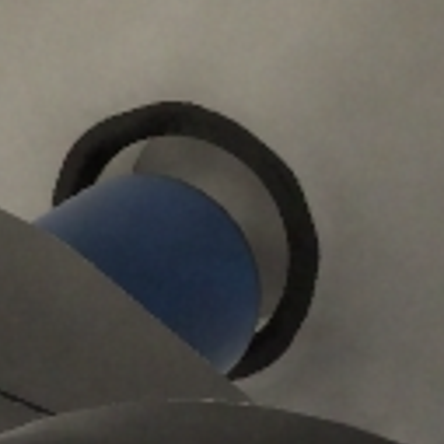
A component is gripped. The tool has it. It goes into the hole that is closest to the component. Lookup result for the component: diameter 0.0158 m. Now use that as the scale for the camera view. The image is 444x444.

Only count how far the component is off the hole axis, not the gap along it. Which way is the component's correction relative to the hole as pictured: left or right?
Left

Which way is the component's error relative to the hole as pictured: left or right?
Right

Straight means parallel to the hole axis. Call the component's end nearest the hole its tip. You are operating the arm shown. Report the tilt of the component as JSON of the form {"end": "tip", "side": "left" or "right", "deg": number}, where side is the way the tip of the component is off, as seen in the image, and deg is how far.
{"end": "tip", "side": "left", "deg": 6}

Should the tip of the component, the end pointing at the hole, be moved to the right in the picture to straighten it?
Yes

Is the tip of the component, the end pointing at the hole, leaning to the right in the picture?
No

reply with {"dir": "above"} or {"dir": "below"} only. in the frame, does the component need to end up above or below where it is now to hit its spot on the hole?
{"dir": "below"}

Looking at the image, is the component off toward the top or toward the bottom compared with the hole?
It's off toward the top of the image.

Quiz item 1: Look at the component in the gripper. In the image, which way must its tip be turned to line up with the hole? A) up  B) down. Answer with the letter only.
A

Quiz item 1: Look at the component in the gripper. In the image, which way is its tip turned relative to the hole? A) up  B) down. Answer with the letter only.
B

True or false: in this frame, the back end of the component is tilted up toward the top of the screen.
True
